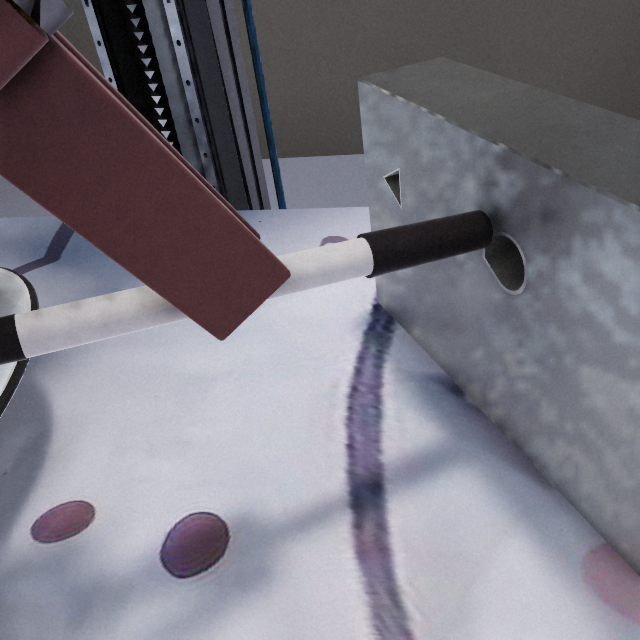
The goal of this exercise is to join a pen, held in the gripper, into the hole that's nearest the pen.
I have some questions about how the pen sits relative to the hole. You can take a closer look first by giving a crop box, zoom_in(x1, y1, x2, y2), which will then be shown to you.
zoom_in(340, 90, 590, 340)
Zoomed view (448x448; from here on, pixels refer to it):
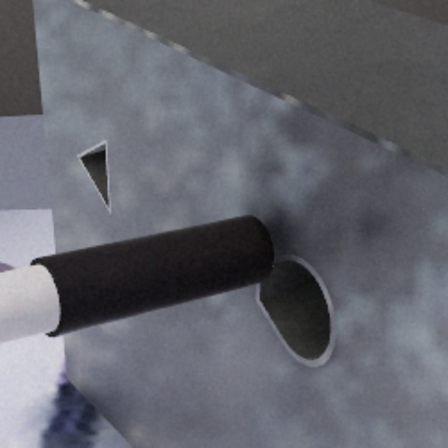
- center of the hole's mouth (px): [294, 306]
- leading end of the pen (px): [253, 245]
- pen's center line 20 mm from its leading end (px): [131, 273]
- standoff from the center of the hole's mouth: 2.0 mm
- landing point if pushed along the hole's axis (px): [265, 242]
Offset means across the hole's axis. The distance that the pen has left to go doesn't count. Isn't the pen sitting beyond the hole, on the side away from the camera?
Yes
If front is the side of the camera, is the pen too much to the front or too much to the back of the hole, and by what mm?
Too much to the back, 2.1 mm.
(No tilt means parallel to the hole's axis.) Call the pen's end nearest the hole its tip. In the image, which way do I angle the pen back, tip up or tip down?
Tip up
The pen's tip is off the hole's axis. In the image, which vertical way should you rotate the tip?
Up
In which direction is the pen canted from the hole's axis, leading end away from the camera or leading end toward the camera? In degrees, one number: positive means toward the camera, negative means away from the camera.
-4
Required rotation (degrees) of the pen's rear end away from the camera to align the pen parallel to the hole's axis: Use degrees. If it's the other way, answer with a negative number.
+4
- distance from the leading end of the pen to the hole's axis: 10.4 mm
